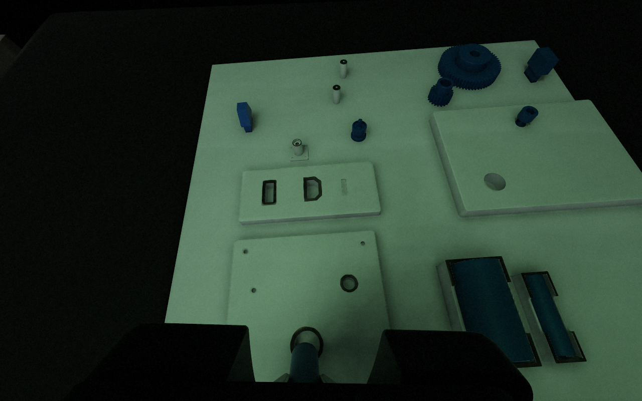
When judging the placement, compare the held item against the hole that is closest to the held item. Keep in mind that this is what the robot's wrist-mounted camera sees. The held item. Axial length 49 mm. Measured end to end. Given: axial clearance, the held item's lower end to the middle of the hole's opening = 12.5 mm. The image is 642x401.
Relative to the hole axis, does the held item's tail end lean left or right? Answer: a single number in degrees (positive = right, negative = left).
+5
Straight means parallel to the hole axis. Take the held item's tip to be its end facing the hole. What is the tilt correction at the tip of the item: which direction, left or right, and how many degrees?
Right, 5°
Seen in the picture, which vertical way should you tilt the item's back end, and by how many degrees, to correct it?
Up, 23°
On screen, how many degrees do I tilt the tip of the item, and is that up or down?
23°, down
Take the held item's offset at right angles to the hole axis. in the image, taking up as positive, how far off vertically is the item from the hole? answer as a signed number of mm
-5.4 mm
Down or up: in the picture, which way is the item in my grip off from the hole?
down
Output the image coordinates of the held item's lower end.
[304, 355]
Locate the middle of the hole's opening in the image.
[306, 345]
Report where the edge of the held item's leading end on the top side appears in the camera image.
[305, 341]
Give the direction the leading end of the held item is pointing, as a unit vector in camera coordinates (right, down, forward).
[-0.05, 0.07, 1.00]
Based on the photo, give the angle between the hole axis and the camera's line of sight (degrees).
5
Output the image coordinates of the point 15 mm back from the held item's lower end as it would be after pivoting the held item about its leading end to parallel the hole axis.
[302, 357]
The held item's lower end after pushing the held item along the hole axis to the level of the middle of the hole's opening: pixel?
[306, 354]
